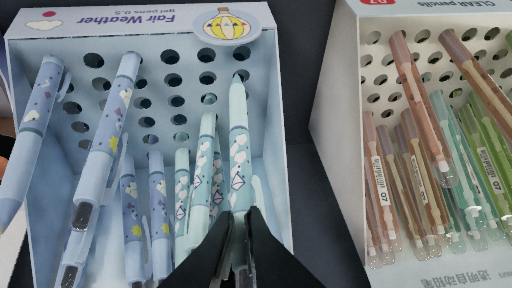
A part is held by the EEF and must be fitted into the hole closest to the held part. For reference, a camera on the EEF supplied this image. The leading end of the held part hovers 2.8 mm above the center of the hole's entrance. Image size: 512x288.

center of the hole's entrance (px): [241, 76]
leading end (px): [236, 75]
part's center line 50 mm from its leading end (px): [239, 131]
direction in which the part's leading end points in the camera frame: [-0.07, -0.76, 0.65]
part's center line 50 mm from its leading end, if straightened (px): [250, 127]
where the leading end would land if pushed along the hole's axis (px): [235, 72]
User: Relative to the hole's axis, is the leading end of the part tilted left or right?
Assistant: right
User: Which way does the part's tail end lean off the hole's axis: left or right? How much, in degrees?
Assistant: left, 8°
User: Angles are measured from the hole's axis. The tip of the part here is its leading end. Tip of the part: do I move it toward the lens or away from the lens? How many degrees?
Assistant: Away from the lens, 2°
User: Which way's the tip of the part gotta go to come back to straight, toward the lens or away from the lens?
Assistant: Away
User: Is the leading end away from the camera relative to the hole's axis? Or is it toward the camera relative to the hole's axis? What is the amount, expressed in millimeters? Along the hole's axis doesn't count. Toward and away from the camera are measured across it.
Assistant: toward, 4.3 mm
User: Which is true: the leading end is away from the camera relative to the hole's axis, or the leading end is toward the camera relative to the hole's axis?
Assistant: toward
